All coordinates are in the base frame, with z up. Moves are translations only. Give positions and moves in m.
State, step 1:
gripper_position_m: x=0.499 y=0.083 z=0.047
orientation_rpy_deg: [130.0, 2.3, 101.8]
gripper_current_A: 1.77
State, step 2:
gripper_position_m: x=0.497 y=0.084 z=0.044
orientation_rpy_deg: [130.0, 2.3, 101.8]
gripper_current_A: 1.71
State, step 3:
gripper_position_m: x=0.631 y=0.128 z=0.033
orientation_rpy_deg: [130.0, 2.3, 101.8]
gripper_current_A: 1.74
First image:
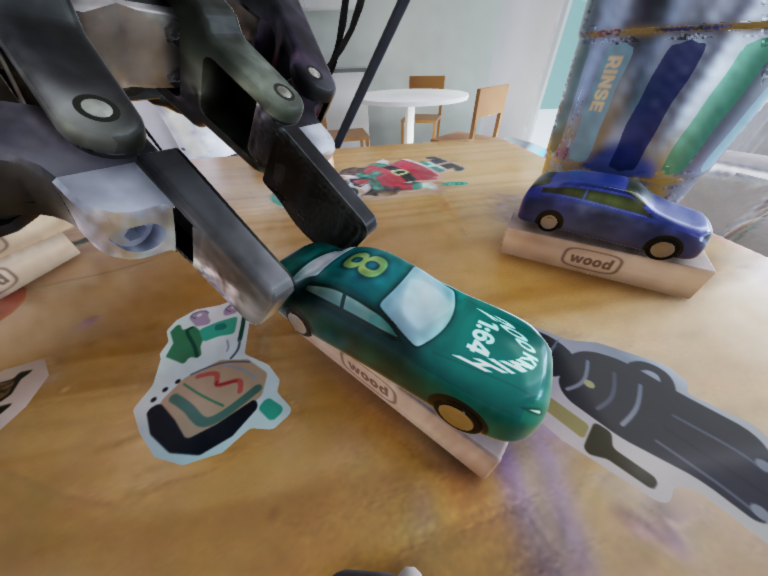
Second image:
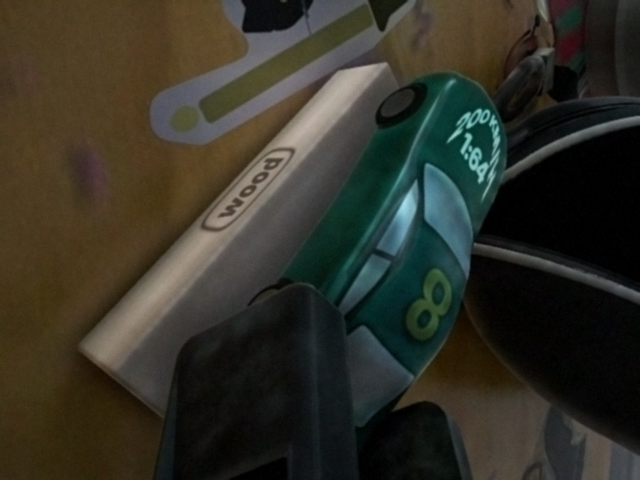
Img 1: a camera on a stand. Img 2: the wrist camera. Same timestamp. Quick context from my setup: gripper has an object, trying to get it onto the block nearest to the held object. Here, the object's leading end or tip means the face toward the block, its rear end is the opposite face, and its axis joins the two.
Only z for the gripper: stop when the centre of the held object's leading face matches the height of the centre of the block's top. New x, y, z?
x=0.631 y=0.128 z=0.027
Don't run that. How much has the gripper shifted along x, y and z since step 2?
x=0.134 y=0.044 z=-0.011
